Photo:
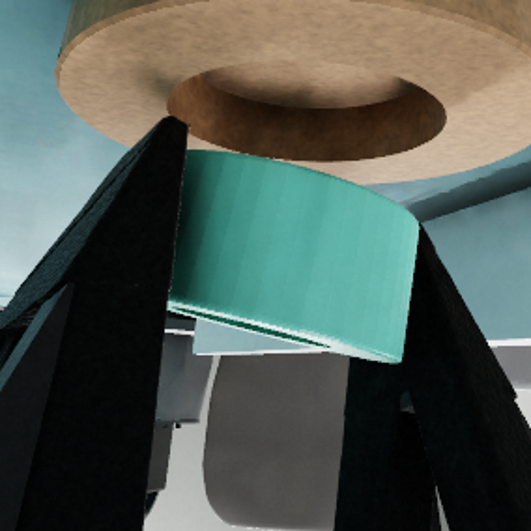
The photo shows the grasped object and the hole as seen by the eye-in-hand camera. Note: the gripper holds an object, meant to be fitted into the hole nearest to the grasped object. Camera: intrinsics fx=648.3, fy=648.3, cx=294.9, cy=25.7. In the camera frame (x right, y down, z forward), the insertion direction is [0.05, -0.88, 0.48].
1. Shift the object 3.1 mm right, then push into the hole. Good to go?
Not yet. Swing the object's back end 10° right, pivoting on its leading end. Then make that move, and guide it straight in.
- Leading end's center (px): (281, 197)
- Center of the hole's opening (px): (305, 120)
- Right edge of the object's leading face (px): (417, 229)
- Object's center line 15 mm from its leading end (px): (258, 298)
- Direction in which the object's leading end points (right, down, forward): [0.22, -0.86, 0.45]
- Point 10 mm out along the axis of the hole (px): (302, 179)
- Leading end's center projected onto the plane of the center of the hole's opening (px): (287, 117)
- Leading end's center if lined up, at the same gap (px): (301, 200)
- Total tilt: 10°
